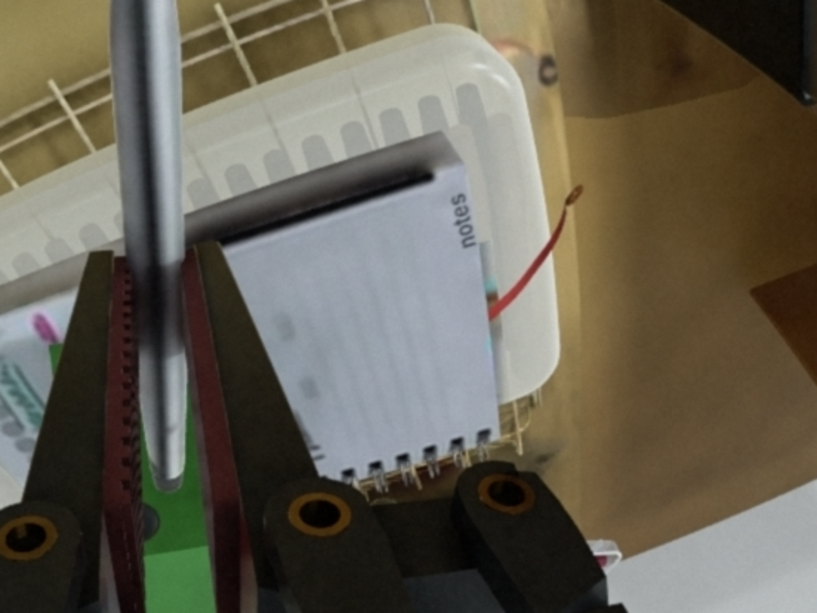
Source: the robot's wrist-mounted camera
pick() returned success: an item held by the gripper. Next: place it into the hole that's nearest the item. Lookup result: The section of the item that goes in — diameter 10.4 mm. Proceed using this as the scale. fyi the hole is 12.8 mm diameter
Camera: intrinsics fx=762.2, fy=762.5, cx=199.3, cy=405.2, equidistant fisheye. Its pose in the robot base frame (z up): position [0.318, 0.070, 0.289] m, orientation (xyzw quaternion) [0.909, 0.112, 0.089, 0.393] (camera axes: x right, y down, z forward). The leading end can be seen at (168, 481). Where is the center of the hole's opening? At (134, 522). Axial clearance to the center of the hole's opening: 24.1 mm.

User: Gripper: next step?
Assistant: Swing the item's back end 3 deg right and 4 deg to the far side, pivoting on its leading end. Move the item 9.0 mm left and 3.9 mm to the far side. Then slide it straight in.

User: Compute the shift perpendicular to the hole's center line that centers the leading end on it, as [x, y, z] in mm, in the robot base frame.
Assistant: [-8.7, -2.0, -4.2]

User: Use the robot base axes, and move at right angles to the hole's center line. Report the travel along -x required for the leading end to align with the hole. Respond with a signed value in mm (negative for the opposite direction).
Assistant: 8.7

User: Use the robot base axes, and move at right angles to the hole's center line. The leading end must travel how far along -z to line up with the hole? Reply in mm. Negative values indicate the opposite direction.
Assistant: 4.2

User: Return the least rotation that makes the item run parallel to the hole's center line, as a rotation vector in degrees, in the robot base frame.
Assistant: [-4, -1, -3]
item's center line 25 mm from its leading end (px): (164, 422)
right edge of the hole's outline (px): (157, 522)
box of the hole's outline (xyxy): [111, 503, 157, 541]
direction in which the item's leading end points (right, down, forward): [0.00, 0.63, 0.78]
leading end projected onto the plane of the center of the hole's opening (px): (166, 533)
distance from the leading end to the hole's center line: 9.9 mm
